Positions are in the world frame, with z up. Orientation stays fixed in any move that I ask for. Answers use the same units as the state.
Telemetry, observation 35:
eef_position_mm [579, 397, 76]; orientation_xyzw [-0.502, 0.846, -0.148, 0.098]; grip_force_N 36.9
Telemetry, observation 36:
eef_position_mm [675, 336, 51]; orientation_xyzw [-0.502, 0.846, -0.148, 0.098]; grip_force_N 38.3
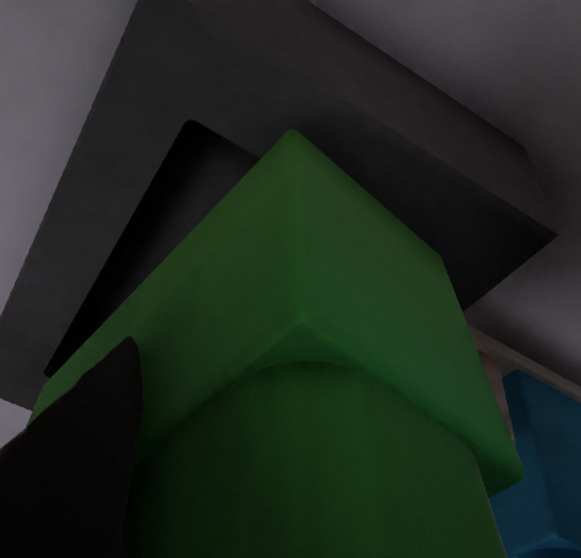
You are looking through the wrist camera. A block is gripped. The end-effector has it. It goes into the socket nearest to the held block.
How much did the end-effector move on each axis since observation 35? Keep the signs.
[96, -61, -25]
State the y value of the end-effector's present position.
336
